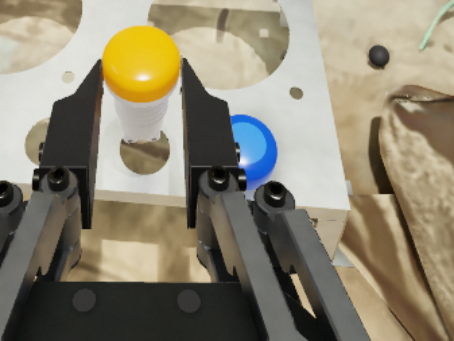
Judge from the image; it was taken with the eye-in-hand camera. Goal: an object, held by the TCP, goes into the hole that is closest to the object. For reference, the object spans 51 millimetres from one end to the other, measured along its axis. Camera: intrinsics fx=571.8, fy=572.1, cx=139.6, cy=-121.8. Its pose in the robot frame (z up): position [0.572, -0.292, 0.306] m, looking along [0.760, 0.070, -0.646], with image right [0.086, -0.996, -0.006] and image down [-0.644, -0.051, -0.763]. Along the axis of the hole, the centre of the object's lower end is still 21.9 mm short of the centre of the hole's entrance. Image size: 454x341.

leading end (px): x=140, y=130
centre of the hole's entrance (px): x=144, y=148
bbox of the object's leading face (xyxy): [122, 115, 159, 145]
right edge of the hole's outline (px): x=170, y=148
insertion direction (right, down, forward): [0.01, 0.76, 0.65]
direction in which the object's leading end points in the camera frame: [0.00, 0.80, 0.60]
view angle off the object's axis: 29.6°
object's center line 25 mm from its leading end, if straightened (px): x=140, y=97
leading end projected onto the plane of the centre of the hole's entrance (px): x=141, y=155
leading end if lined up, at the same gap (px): x=144, y=123
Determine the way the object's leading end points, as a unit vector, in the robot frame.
[-0.06, 0.00, -1.00]
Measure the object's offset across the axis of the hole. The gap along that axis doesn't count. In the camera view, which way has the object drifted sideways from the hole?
To the left
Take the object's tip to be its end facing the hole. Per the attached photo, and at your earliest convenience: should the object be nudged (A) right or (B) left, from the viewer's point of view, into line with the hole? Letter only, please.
A
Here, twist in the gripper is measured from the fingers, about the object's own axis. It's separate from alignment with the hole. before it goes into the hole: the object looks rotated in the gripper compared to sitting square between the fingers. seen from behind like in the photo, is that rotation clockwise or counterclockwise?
counterclockwise
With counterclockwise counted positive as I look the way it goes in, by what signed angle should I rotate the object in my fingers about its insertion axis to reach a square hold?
-5.0°
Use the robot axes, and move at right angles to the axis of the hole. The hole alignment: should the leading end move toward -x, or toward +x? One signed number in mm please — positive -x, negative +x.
-2.8
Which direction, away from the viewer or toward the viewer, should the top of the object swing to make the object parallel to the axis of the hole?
toward
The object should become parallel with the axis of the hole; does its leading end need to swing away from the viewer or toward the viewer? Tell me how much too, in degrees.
3.5° away
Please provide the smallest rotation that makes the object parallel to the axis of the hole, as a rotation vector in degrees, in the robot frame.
[0, -4, 0]
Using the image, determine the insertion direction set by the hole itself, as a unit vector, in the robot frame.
[0.00, 0.00, -1.00]
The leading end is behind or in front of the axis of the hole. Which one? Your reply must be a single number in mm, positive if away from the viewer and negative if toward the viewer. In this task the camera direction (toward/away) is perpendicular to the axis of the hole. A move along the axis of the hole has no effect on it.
-2.7
